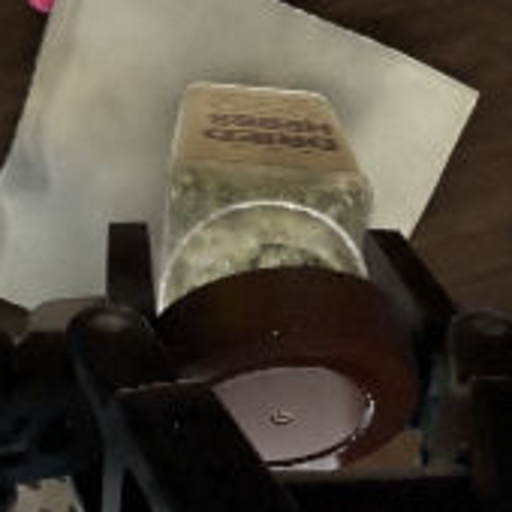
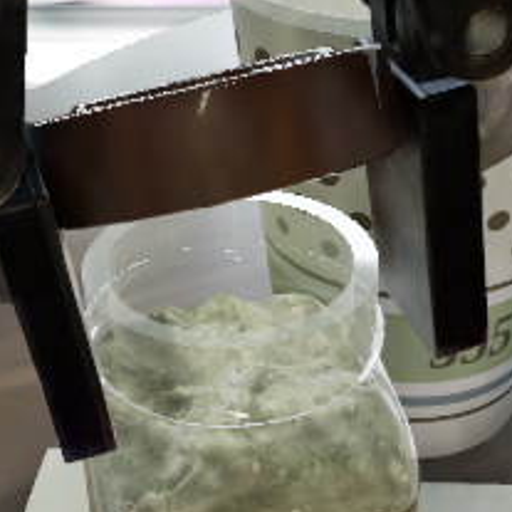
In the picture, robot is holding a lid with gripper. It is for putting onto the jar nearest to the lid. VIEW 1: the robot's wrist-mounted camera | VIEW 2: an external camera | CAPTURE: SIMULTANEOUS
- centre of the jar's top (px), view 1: [268, 326]
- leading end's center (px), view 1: [274, 354]
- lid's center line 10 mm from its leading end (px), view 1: [280, 405]
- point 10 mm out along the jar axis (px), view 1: [270, 354]
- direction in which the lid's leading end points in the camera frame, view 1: [0.03, -0.70, 0.71]
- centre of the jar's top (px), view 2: [229, 259]
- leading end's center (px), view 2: [225, 181]
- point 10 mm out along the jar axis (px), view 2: [227, 191]
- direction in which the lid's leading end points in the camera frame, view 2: [0.23, 0.97, 0.12]
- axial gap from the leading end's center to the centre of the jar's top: 12.0 mm
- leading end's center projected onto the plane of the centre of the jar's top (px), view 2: [228, 264]
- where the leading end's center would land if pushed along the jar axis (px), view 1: [271, 321]
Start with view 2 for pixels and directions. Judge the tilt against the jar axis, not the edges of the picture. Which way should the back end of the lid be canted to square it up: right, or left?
It should be canted right.
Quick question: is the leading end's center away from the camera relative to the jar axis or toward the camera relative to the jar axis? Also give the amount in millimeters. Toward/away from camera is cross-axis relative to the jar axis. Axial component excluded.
1.2 mm toward
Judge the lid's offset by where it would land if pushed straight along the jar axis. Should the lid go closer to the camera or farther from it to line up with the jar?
Farther
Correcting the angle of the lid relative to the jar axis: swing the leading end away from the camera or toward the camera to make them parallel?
away
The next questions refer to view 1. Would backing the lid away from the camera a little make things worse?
No
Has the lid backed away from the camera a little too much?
No
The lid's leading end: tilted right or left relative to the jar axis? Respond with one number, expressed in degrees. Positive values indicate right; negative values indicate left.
-1
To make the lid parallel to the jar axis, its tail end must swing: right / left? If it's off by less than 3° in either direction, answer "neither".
neither
